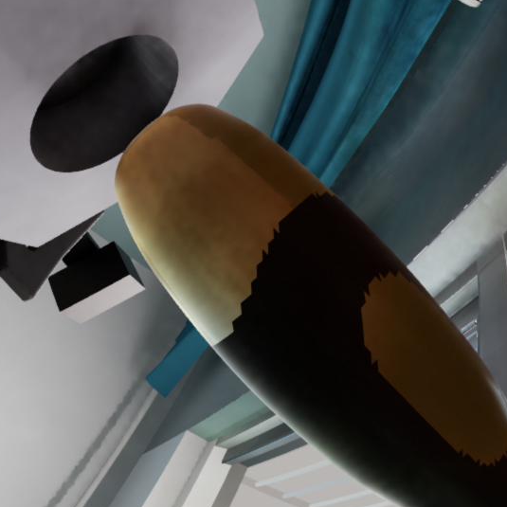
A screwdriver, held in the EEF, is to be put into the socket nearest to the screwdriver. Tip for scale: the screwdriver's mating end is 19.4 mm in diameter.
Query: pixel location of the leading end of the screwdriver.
[152, 136]
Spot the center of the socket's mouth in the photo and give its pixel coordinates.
[109, 109]
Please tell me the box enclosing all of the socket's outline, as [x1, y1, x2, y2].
[29, 34, 178, 172]
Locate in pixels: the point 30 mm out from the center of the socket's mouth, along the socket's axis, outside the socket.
[295, 316]
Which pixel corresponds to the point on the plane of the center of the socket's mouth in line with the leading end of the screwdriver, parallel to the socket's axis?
[131, 112]
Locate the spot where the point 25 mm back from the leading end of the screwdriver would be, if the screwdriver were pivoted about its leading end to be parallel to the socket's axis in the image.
[304, 299]
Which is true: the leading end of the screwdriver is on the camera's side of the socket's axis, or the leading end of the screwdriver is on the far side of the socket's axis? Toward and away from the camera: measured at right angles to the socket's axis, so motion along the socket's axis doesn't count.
Far side
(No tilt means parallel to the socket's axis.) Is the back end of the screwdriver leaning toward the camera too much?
No
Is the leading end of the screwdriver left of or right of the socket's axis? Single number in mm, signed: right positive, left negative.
1.7
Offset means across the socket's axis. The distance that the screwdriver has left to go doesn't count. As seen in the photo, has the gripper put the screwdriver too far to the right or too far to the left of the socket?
It has put it too far to the right.
